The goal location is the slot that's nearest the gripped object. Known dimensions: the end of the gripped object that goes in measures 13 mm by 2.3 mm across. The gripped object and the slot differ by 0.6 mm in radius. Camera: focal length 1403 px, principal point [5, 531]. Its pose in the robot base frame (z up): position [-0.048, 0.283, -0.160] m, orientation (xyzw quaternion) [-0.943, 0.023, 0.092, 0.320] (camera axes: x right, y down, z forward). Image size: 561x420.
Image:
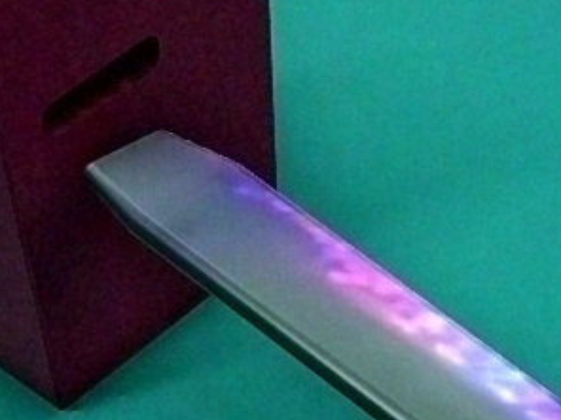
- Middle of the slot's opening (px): [101, 87]
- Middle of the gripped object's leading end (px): [124, 153]
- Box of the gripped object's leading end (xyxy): [80, 127, 167, 180]
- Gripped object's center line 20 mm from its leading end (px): [281, 271]
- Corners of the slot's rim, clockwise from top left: [39, 111], [157, 29], [160, 64], [46, 145]
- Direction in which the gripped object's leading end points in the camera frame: [-0.62, -0.62, 0.48]
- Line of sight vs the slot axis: 50 degrees
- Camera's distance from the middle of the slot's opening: 13.1 cm
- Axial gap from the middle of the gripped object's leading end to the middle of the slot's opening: 0.28 cm
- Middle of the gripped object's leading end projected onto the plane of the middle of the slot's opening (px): [103, 142]

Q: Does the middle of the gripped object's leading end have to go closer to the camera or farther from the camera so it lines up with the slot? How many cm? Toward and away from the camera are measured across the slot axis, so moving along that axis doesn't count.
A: 0.37 cm closer

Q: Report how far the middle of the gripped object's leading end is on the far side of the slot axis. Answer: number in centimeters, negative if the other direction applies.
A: 0.37

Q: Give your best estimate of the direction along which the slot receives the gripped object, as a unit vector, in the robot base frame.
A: [-0.67, 0.75, 0.00]

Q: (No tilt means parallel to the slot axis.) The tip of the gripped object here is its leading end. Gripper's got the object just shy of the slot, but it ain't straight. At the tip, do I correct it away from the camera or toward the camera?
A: Away

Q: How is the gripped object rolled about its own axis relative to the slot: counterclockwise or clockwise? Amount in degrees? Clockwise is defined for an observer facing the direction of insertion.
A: 9 degrees clockwise

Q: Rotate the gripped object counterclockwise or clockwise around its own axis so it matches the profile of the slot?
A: Counterclockwise

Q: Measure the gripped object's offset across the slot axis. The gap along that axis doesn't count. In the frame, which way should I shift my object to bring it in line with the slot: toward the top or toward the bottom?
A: top

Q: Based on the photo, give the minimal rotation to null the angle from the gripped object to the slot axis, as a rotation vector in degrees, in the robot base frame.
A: [-5, -4, 3]

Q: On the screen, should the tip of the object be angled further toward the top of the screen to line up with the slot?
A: No

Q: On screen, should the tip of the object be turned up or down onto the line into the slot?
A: down
